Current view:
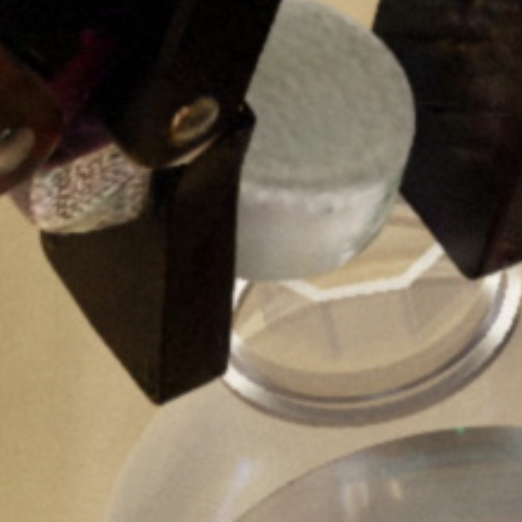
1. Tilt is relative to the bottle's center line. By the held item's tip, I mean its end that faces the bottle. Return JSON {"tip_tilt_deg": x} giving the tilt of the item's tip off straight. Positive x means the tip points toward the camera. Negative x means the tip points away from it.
{"tip_tilt_deg": -9}
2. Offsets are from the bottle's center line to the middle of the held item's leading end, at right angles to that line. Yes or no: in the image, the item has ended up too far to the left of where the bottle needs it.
Yes
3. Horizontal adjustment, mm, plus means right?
7.9 mm
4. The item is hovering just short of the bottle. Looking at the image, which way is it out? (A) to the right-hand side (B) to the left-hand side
B
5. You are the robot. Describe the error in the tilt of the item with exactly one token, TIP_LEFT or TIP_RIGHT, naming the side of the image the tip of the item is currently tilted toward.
TIP_LEFT
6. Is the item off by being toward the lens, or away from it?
Toward the lens, 3.1 mm.
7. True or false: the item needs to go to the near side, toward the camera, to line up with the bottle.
False
